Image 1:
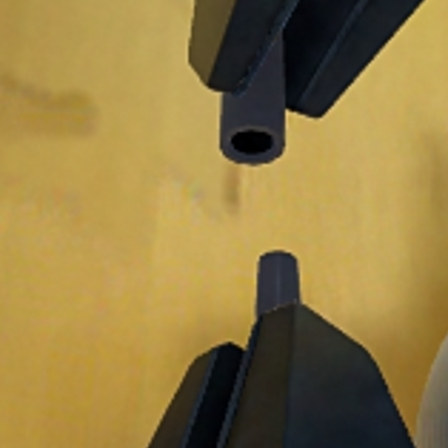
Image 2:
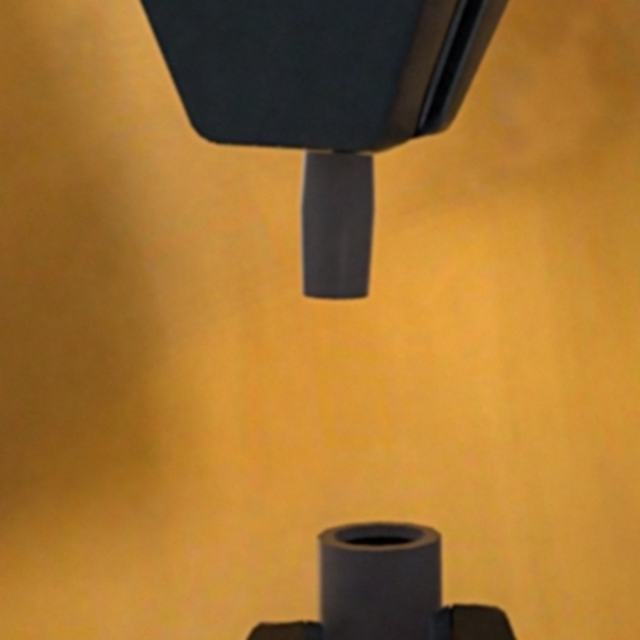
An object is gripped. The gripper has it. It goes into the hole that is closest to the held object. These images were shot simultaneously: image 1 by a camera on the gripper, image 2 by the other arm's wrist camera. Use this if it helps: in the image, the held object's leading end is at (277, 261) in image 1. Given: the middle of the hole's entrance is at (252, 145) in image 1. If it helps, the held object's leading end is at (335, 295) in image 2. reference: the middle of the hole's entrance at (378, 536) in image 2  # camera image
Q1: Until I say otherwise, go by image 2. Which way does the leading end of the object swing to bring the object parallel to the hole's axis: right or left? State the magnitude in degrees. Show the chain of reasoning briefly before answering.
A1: Leading end at (335, 295)
10 mm back along its center line: (338, 149)
If it were straight, that would be at (336, 149)
The difference has a component of 2.2 px right
At about 14.5 px/mm, that's 2.2 / 14.5 = 0.2 mm
Its rear end leans asin(0.2 / 10) = 1° that way, so its leading end points left
Final answer: 1 degree right

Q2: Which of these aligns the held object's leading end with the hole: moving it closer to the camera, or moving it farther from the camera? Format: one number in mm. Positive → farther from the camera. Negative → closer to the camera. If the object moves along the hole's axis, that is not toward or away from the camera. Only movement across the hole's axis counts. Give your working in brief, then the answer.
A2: Image 2: leading end at (335, 295), hole at (378, 536)
Image 1: leading end at (277, 261), hole at (252, 145)
Let g be the gap along the axis, d the offset away from image 2's camera, and s the offset to the right in image 2
s ≈ -3.0 mm
In image 2 it looks 15.7 mm out along the axis: 0.98 g + 0.21 d = 15.7
In image 1 it looks 3.4 mm across the axis (right is positive): -0.39 d - 0.92 s = 3.4
Solving: g = 16.4 mm, d = -1.6 mm
Final answer: 1.6

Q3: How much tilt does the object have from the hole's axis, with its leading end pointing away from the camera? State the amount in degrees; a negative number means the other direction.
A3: 5
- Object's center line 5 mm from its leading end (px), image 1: (278, 300)
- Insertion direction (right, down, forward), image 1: [0.03, -0.75, 0.66]
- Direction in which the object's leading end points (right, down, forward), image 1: [0.01, -0.70, 0.72]
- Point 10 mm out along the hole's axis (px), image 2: (379, 387)
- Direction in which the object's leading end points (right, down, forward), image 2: [-0.02, 1.00, -0.02]
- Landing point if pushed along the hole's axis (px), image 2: (333, 541)
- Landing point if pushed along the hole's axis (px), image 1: (279, 145)

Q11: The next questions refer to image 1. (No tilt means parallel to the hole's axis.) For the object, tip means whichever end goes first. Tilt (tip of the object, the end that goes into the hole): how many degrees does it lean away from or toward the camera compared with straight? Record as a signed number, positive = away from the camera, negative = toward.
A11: 4°

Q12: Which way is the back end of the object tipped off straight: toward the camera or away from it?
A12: The back end is tipped toward the camera.
